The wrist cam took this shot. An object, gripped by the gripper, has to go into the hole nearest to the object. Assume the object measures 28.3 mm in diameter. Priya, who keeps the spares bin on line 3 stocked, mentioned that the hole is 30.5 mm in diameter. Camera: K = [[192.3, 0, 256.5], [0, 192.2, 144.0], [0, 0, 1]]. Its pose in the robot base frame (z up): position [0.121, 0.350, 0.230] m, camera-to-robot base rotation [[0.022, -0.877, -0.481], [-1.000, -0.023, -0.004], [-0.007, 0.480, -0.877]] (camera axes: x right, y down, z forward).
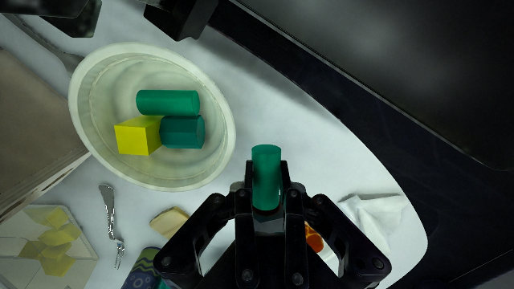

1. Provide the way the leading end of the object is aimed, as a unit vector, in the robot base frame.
[-0.99, -0.02, 0.17]
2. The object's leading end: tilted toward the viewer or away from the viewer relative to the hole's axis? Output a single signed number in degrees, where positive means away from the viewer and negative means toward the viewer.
-9
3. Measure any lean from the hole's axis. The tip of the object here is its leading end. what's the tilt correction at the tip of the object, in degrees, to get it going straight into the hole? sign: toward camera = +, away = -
-9°
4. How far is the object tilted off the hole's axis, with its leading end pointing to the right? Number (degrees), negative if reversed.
1
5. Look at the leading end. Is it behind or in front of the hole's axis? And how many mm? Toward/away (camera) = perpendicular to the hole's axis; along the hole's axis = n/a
In front, 0.6 mm
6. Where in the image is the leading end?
(265, 202)
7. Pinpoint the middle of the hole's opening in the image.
(265, 204)
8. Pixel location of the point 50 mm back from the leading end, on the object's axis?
(266, 158)
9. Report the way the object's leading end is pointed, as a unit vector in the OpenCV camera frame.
[0.00, 0.94, 0.33]
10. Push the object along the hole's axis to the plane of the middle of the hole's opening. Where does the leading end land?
(265, 204)
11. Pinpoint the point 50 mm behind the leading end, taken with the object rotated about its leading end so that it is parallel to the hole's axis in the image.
(267, 162)
